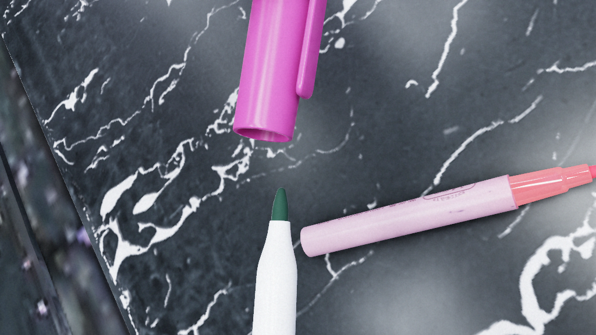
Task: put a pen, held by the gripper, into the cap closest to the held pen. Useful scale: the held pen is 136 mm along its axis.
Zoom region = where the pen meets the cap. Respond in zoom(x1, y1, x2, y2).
zoom(140, 35, 440, 335)
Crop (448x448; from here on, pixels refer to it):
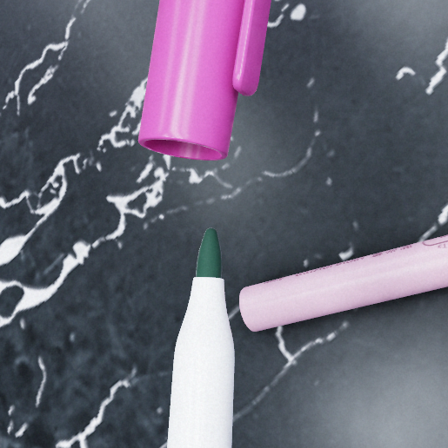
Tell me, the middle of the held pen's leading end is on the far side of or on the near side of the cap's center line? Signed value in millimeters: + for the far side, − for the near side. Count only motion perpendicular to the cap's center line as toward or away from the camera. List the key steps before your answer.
Leading end at (211,227), cap at (182,149)
Gap along the axis ≈ 7.1 mm
Pushed straight in, it lands at (219,176)
Its miss has a component of 20.9 px to the far side
Scale that way ≈ 1.39 px/mm
Offset = 20.9 / 1.39 = 15.0 mm
Answer: 15.0
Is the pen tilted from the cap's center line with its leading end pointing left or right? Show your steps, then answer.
Leading end at (211,227)
20 mm back along its center line: (203,378)
If it were straight, that would be at (188,376)
The difference has a component of 14.5 px right
At about 7.58 px/mm, that's 14.5 / 7.58 = 1.9 mm
Its tail end leans asin(1.9 / 20) = 5° that way, so its leading end points left
Answer: Left
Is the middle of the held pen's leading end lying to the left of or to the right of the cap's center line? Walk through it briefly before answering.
Leading end at (211,227), cap at (182,149)
Gap along the axis ≈ 7.1 mm
Pushed straight in, it lands at (219,176)
Its miss has a component of 39.9 px right
Scale that way ≈ 7.83 px/mm
Offset = 39.9 / 7.83 = 5.1 mm
Answer: Right
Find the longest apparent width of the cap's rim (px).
78
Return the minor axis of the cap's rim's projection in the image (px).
15
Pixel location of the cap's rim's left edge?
(143,143)
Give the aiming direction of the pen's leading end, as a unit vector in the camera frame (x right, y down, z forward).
[0.05, -0.99, 0.16]
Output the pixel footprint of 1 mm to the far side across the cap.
1.6
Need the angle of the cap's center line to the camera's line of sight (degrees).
79
